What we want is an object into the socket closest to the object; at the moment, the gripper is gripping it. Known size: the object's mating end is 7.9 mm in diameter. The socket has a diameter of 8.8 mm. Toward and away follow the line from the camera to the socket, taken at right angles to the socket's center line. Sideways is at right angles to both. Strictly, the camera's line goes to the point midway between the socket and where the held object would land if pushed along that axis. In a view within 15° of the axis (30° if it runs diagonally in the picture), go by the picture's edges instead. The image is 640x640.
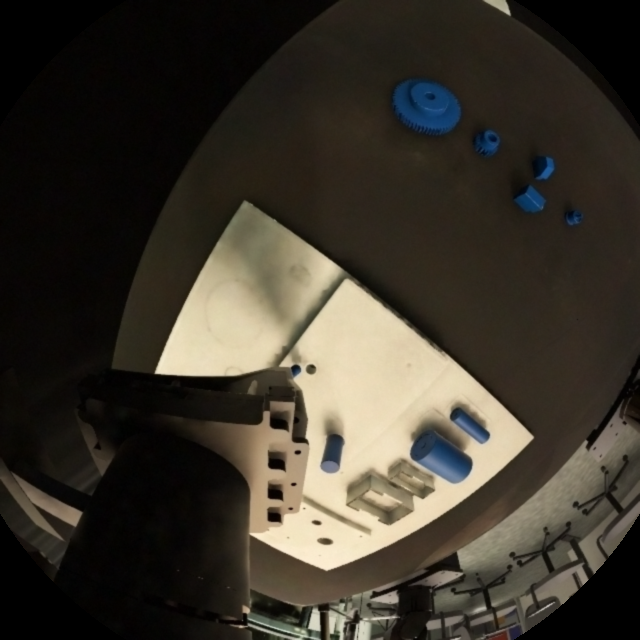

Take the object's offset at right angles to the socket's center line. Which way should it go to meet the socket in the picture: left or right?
Right

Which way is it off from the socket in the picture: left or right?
Left
